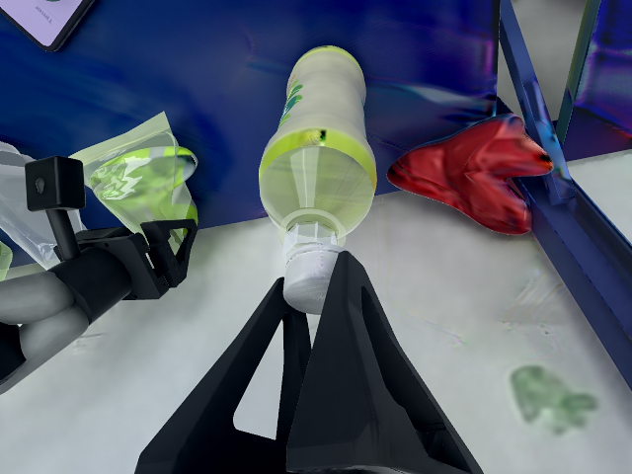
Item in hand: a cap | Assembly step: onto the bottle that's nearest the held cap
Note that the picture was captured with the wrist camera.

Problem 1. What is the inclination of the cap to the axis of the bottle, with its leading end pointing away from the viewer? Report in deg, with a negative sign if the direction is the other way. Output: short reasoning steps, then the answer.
Leading end at [321, 266]
10 mm back along its center line: [321, 285]
If it were straight, that would be at [321, 284]
The difference has a component of 1.2 px away from the viewer
At about 1.5 px/mm, that's 1.2 / 1.5 = 0.8 mm
Its rear end leans asin(0.8 / 10) = 5° that way, so its leading end points toward the viewer
Answer: -5
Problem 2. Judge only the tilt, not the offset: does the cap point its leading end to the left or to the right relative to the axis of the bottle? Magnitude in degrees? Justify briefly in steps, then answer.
Leading end at [321, 266]
10 mm back along its center line: [321, 285]
If it were straight, that would be at [321, 284]
The difference has a component of 0.2 px to the right
At about 2.43 px/mm, that's 0.2 / 2.43 = 0.1 mm
Its rear end leans asin(0.1 / 10) = 1° that way, so its leading end points to the left
Answer: 1 degree left
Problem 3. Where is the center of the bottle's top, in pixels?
[310, 258]
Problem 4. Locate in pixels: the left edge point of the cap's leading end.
[286, 264]
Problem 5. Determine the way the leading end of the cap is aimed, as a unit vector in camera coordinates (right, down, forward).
[0.04, -0.75, 0.66]
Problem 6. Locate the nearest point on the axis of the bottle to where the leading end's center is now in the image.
[309, 265]
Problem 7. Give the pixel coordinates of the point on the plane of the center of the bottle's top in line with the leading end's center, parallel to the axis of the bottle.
[322, 259]
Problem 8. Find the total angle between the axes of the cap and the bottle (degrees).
5
